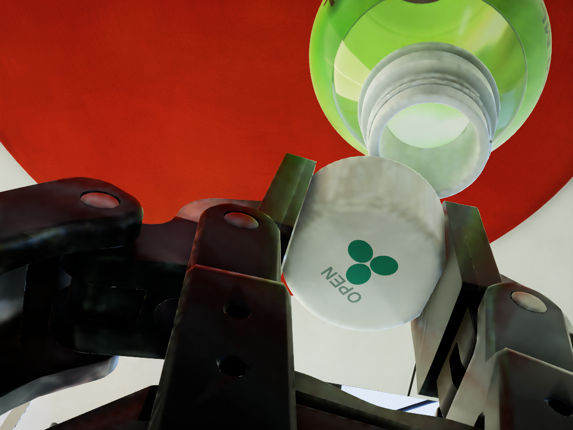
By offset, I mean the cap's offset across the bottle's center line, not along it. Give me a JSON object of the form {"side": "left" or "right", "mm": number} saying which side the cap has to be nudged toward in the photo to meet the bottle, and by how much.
{"side": "right", "mm": 11}
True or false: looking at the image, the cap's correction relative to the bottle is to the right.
True
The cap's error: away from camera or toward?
Away from the camera.
